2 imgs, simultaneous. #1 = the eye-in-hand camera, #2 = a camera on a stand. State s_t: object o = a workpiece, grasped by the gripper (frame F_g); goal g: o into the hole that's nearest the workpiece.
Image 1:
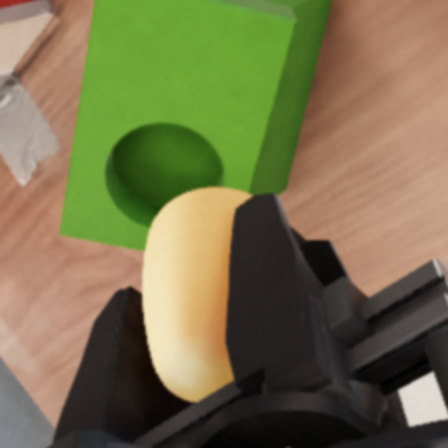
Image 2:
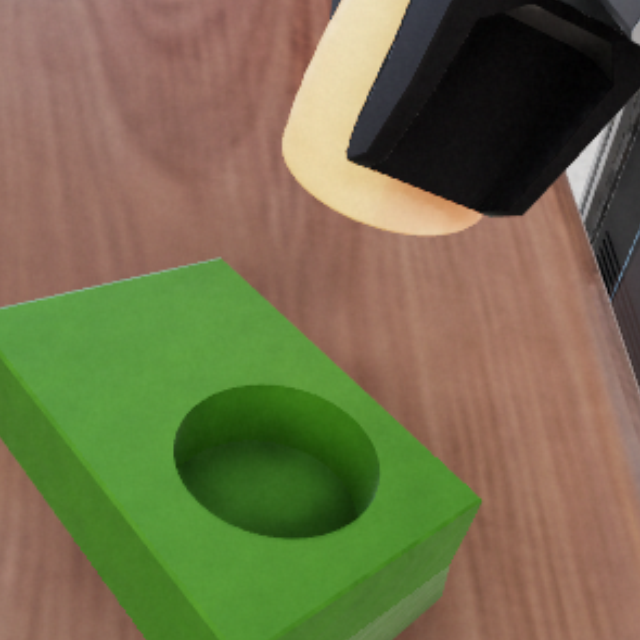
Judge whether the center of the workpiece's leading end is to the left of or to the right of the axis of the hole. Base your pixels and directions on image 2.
right
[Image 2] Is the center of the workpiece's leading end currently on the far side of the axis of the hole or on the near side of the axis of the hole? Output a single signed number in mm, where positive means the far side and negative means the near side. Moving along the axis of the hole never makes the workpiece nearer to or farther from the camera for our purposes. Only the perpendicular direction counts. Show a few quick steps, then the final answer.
Image 2: leading end at (387, 171), hole at (280, 454)
Image 1: leading end at (221, 248), hole at (165, 178)
Let g be the gap along the axis, d the offset away from image 2's camera, and s the offset to the right in image 2
s ≈ 3.1 mm
In image 2 it looks 47.7 mm out along the axis: 0.71 g + 0.7 d - 0.01 s = 47.7
In image 1 it looks 14.2 mm out along the axis: 0.43 g - 0.54 d + 0.72 s = 14.2
Solving: g = 49.9 mm, d = 17.6 mm
Answer: 17.6
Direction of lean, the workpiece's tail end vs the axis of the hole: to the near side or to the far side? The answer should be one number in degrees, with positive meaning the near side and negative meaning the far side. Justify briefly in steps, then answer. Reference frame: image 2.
If it were straight, the workpiece would be seen about 66° from end-on
It's seen about 59° from end-on
Its tail end leans 66 - 59 = 7° to the near side, so its leading end points to the far side
Answer: 7
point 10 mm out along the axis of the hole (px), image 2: (292, 412)
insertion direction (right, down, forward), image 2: [-0.30, 0.79, 0.53]
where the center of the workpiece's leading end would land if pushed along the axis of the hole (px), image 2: (316, 396)
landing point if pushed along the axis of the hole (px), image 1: (221, 163)
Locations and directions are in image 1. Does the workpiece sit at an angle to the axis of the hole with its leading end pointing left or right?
right
